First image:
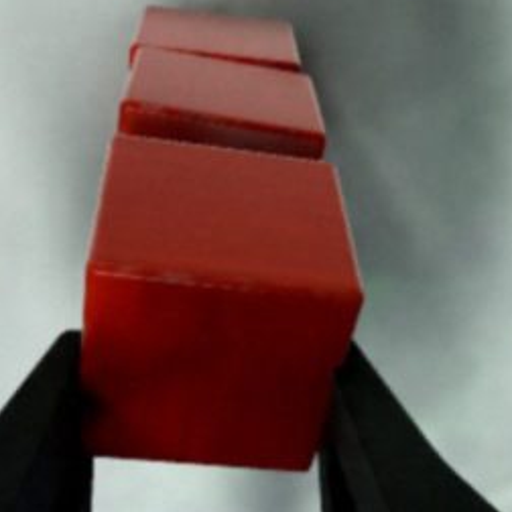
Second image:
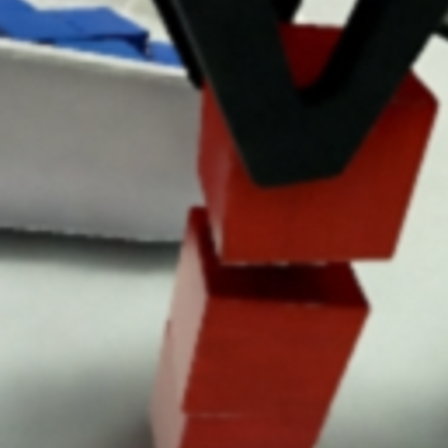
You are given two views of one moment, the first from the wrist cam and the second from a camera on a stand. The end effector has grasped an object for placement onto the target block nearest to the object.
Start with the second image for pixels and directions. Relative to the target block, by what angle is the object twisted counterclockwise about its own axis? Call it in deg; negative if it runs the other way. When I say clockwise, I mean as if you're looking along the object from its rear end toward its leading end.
1
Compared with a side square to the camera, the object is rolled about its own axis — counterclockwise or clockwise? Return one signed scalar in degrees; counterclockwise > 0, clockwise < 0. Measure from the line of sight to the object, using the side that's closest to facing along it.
18
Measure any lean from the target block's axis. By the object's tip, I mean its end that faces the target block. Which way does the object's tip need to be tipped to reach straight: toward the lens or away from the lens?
Toward the lens, by 4°.
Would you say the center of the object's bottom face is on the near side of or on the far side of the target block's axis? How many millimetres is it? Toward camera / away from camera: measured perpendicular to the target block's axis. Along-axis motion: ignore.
0.2 mm to the near side
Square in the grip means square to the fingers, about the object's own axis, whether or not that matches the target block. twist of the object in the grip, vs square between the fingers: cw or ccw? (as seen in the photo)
cw
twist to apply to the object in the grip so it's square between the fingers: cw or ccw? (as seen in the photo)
ccw
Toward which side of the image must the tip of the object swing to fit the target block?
Left
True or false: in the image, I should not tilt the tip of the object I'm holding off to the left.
False
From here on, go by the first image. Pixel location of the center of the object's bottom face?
(210, 238)
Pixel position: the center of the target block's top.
(210, 212)
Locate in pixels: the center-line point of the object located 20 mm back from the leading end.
(211, 325)
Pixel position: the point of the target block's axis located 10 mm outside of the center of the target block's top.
(209, 242)
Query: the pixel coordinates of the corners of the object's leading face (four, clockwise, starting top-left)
(110, 129), (336, 160), (293, 328), (98, 309)
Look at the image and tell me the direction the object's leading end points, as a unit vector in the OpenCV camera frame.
[-0.06, -0.63, 0.77]
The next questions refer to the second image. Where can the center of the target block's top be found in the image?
(277, 252)
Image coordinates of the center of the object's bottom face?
(289, 214)
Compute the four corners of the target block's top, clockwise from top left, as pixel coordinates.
(189, 202), (331, 217), (375, 308), (208, 296)
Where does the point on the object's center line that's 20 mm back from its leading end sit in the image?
(306, 118)
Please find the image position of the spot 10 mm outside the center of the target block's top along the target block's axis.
(289, 209)
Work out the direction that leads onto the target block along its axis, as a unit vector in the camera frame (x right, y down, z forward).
[-0.22, 0.78, 0.58]
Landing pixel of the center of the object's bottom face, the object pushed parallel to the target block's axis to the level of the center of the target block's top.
(277, 253)
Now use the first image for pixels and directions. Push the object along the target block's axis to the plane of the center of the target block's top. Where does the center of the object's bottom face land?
(211, 212)
